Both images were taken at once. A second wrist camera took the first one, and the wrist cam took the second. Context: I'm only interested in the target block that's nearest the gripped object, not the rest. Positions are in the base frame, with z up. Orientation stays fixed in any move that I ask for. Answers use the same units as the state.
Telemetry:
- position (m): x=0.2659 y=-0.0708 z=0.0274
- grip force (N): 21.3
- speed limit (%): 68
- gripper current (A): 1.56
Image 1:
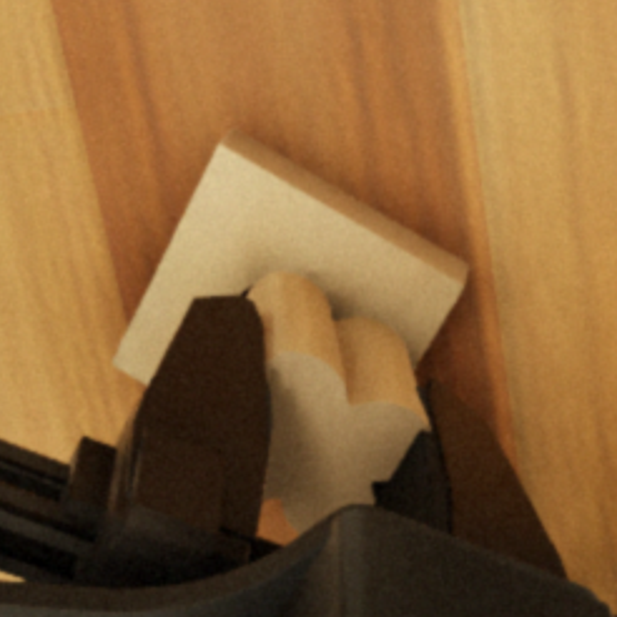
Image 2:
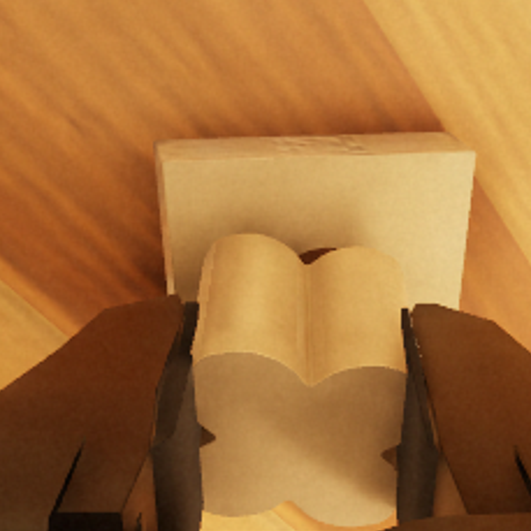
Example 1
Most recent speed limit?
68%

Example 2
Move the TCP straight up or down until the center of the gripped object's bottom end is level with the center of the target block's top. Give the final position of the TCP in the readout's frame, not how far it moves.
x=0.2659 y=-0.0708 z=0.0221
